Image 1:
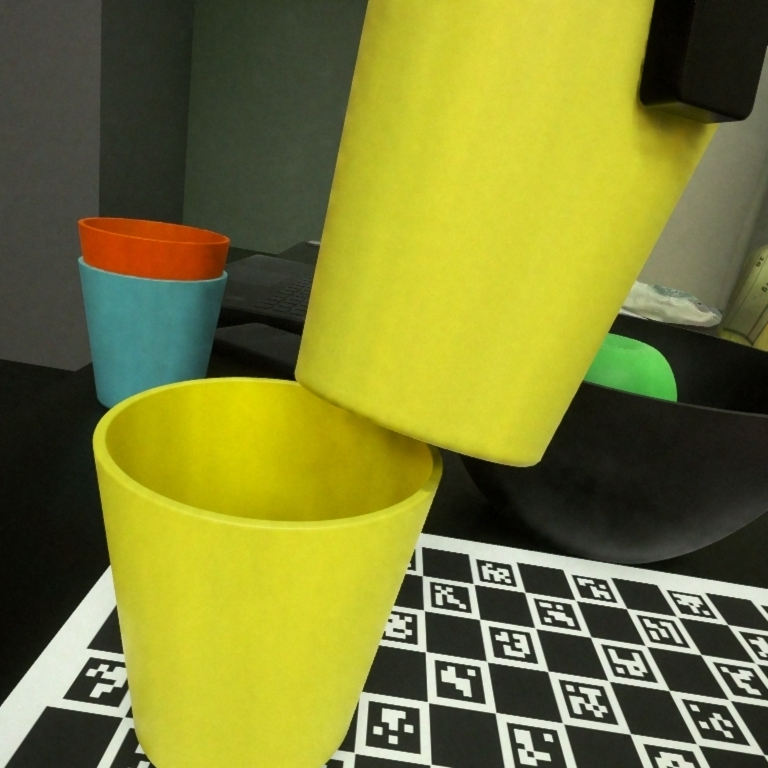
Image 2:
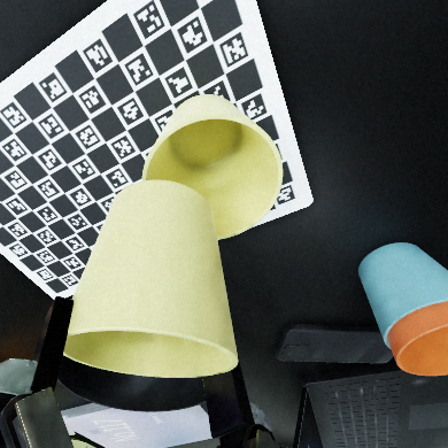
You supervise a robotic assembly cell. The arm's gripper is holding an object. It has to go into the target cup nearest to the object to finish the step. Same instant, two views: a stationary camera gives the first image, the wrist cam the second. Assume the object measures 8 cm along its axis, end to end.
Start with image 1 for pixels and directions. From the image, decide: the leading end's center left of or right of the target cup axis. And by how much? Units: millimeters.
right, 30.4 mm
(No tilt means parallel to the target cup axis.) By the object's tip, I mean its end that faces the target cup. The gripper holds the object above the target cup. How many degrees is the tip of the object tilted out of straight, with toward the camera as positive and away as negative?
+14°
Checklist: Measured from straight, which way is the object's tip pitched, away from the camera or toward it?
The tip is pitched 14° toward the camera.
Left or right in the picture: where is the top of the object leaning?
Right
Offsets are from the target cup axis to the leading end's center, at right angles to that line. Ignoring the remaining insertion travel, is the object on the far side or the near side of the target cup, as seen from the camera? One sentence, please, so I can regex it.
It is on the near side.
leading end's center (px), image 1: (413, 421)
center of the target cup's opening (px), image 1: (278, 434)
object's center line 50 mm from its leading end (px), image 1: (488, 210)
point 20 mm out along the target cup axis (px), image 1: (287, 352)
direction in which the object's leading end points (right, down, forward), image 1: [-0.33, 0.94, 0.07]
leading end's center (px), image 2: (162, 215)
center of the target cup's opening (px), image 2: (210, 186)
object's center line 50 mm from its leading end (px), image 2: (153, 294)
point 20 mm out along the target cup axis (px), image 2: (213, 205)
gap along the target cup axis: 8.9 mm
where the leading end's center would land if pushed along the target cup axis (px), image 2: (163, 206)
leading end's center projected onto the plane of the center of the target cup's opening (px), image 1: (406, 456)
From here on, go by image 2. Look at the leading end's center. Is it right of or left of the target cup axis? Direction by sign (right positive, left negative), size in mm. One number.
-27.6
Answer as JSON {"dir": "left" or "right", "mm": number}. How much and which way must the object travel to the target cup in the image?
{"dir": "right", "mm": 27.6}
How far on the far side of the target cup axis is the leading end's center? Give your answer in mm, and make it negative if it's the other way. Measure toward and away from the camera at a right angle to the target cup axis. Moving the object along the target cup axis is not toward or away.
+12.9
